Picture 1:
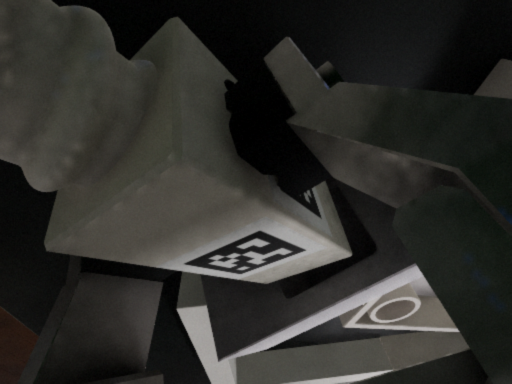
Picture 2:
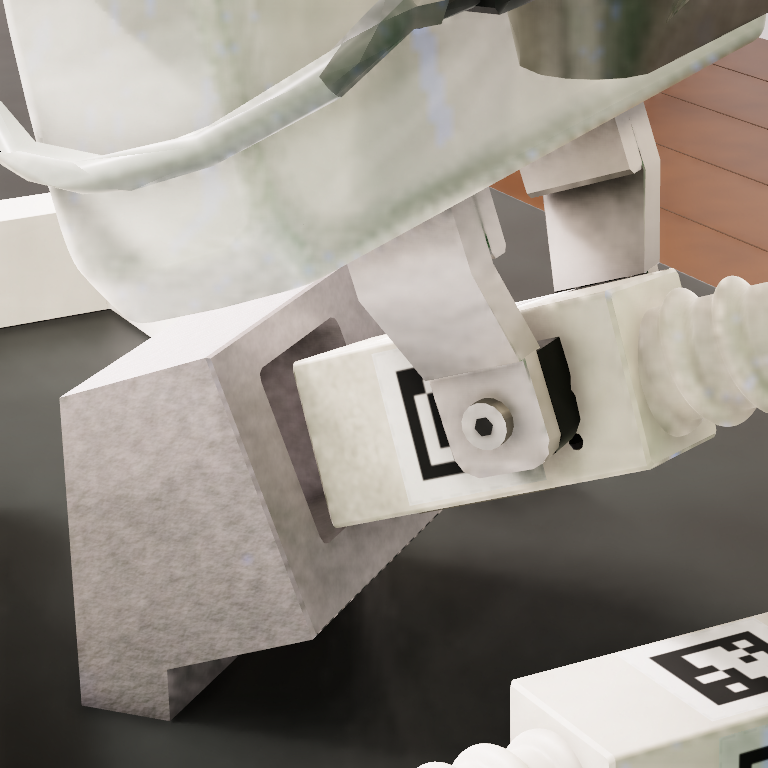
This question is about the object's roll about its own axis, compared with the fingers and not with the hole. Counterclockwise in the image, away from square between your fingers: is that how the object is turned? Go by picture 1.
No
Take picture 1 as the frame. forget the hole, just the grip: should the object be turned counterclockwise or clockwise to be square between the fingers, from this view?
counterclockwise
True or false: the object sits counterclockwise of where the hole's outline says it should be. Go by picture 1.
False.
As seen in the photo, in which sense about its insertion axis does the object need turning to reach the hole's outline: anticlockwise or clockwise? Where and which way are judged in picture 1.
anticlockwise
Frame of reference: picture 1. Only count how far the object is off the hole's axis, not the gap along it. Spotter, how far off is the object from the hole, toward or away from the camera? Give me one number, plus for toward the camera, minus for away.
-2.7 mm
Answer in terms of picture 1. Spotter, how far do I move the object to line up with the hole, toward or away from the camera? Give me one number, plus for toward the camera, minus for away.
+2.7 mm
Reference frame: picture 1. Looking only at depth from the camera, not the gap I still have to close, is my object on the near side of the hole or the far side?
It's on the far side.
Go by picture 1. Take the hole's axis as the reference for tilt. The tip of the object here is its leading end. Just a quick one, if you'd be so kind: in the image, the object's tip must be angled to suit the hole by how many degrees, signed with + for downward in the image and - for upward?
-3°
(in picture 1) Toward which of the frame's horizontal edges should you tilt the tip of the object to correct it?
Toward the top edge
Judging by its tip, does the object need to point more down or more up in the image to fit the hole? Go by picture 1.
up
